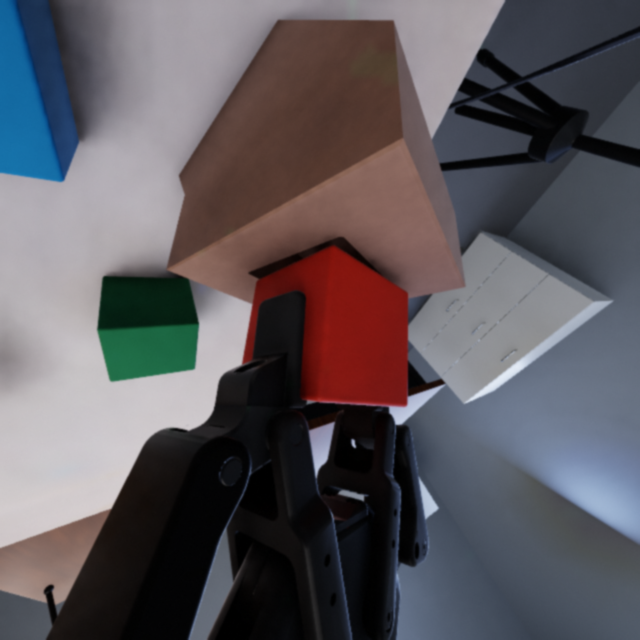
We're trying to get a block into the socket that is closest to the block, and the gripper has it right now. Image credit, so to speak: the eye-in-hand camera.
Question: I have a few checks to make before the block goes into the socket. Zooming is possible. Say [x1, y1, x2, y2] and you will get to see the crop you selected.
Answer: [180, 160, 450, 430]
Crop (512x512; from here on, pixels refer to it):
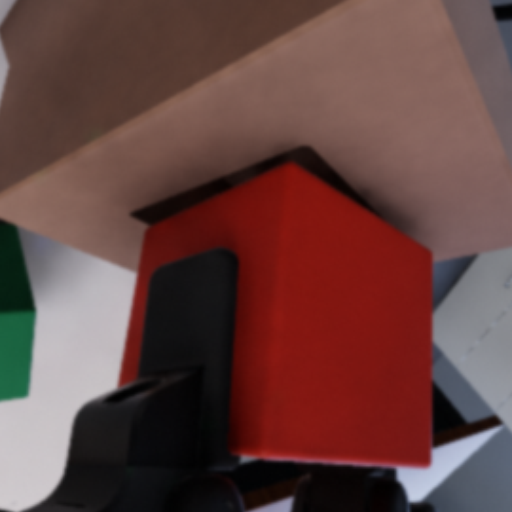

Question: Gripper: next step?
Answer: Tilt the block's rear end 3° right and 2° closer to the camera, pivoting on its leading end. Roll it 10° clockwise, as seen from its rear end. Move the block 3.4 mm left and 3.7 mm farther from the camera. Then slide it straight in.

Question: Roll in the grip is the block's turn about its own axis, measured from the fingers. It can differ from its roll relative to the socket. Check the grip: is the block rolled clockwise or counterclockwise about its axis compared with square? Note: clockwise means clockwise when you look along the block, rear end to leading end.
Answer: Counterclockwise
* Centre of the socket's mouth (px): x=273, y=229
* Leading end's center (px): x=287, y=238
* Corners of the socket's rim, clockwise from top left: x=126, y=214, x=307, y=143, x=409, y=244, x=254, y=279
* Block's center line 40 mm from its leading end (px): x=271, y=408
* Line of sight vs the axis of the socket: 64°
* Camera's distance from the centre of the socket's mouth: 12.3 cm
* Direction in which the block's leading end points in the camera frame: [0.10, -0.96, 0.27]
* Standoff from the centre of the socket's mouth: 3.9 mm
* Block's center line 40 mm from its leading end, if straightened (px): x=282, y=408
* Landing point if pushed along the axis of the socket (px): x=287, y=223
